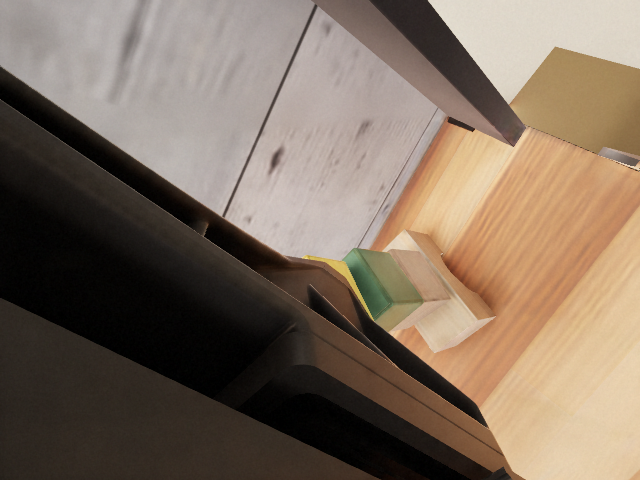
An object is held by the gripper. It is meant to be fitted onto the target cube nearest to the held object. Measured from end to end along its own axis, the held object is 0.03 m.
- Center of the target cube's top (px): (349, 295)
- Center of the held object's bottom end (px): (331, 309)
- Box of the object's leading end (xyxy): [290, 260, 378, 359]
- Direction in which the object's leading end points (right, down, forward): [0.48, 0.12, 0.87]
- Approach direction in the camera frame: [0.65, 0.09, 0.76]
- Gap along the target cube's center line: 10 mm
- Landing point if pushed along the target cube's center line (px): (346, 308)

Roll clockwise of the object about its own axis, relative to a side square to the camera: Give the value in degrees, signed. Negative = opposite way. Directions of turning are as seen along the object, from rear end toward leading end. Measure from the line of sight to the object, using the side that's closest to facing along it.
-22

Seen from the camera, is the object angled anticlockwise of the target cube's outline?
No

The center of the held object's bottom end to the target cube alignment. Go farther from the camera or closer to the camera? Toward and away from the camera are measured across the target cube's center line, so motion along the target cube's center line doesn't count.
Closer

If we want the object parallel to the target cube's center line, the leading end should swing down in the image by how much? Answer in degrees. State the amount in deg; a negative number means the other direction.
0

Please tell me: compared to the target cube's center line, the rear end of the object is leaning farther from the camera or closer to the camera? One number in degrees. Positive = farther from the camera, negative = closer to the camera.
-12
